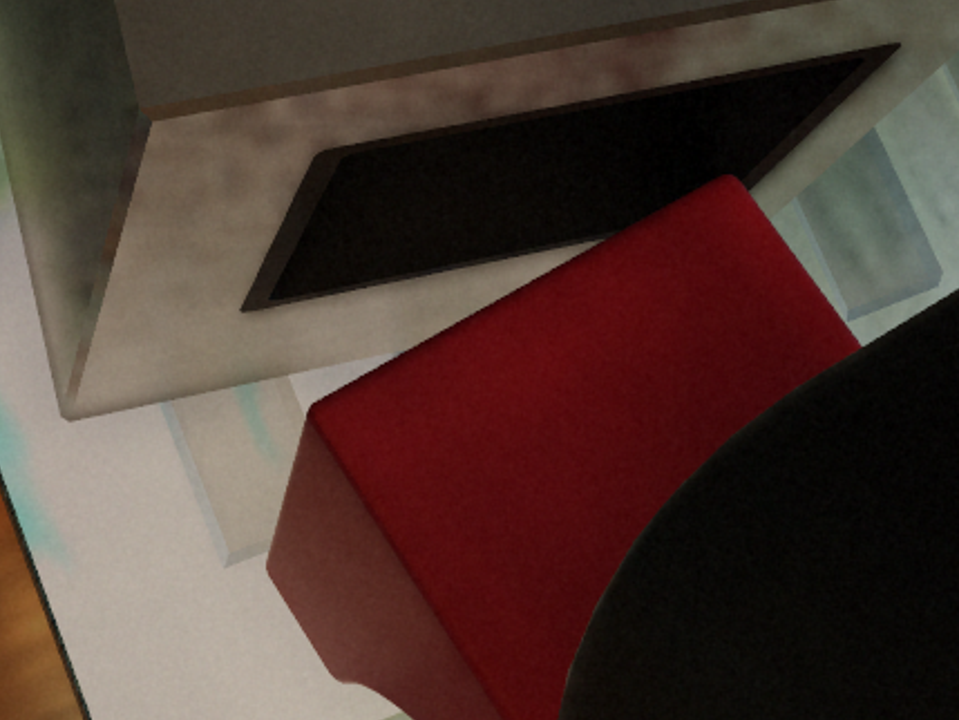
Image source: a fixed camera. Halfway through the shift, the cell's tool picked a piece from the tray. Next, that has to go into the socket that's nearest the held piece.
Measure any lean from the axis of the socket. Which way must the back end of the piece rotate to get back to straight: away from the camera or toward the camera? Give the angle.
Away from the camera, 4°
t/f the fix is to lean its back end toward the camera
false
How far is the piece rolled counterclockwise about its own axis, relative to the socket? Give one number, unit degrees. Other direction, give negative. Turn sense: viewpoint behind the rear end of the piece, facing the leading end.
-1
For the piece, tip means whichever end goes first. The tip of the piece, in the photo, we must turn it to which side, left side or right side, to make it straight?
right
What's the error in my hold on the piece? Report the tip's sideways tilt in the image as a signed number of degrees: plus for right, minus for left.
-19°
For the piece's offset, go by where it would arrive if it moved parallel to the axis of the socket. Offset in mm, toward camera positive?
-1 mm
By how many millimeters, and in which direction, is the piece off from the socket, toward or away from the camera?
1 mm away from the camera
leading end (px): [485, 373]
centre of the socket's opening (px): [549, 186]
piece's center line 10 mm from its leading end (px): [576, 506]
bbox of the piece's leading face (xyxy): [258, 162, 733, 566]
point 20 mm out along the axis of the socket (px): [636, 498]
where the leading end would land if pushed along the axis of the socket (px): [445, 220]
